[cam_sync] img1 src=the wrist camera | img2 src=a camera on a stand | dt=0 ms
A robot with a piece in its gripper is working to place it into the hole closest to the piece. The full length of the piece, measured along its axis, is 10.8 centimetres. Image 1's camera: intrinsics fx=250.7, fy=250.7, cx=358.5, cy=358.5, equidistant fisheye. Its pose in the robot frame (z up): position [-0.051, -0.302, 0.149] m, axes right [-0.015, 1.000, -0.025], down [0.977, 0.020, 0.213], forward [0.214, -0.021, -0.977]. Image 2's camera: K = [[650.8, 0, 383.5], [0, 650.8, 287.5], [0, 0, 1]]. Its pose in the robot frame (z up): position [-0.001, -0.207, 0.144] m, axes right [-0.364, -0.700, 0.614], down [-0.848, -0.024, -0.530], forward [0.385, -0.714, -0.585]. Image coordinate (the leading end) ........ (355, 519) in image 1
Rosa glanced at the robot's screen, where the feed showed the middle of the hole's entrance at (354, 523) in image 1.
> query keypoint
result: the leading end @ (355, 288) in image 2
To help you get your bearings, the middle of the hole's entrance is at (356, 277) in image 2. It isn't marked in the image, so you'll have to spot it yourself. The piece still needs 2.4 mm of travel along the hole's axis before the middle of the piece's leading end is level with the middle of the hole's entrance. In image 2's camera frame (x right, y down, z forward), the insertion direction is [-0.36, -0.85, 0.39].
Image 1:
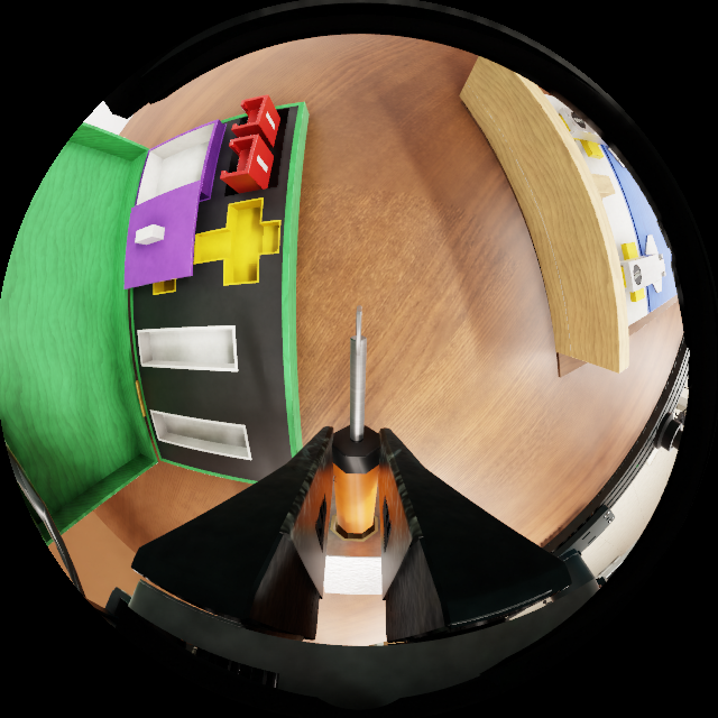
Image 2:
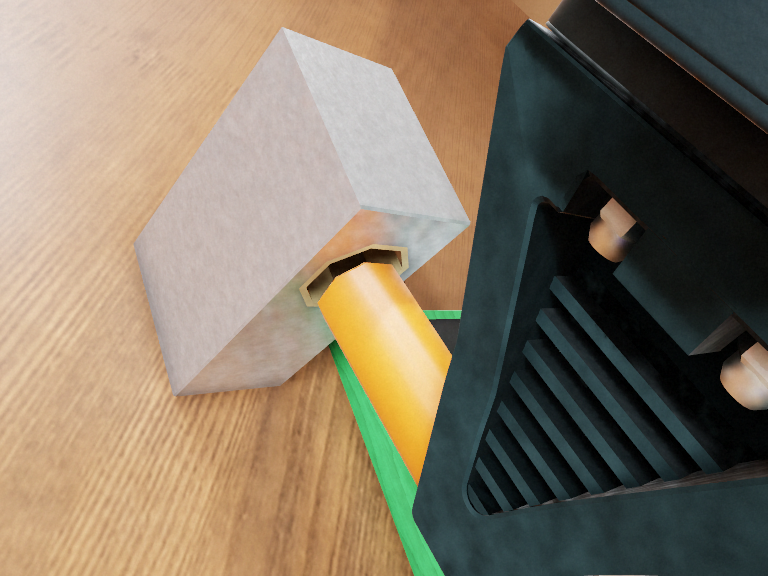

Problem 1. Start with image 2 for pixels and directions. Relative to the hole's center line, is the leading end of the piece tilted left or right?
left
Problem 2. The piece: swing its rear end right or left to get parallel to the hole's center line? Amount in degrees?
left, 8°
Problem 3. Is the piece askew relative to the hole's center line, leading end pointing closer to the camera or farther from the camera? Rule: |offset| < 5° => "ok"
farther
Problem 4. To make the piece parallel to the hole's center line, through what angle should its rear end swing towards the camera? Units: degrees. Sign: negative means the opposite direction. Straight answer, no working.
-8
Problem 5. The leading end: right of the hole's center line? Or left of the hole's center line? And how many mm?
left, 1 mm
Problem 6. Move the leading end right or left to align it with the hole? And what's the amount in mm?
right, 1 mm
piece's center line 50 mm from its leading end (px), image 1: (356, 456)
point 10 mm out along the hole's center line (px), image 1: (354, 511)
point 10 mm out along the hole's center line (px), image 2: (372, 317)
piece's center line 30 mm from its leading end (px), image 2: (423, 401)
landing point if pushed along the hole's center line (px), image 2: (352, 279)
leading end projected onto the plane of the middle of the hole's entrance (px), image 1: (355, 522)
